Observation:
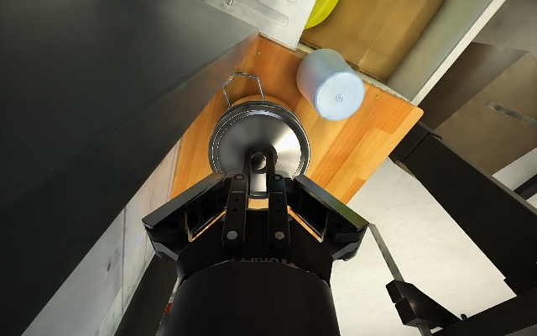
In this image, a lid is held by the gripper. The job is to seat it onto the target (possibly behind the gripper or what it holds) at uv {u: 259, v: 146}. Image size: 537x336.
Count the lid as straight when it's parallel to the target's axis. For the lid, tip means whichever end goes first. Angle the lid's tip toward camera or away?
toward
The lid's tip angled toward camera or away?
away
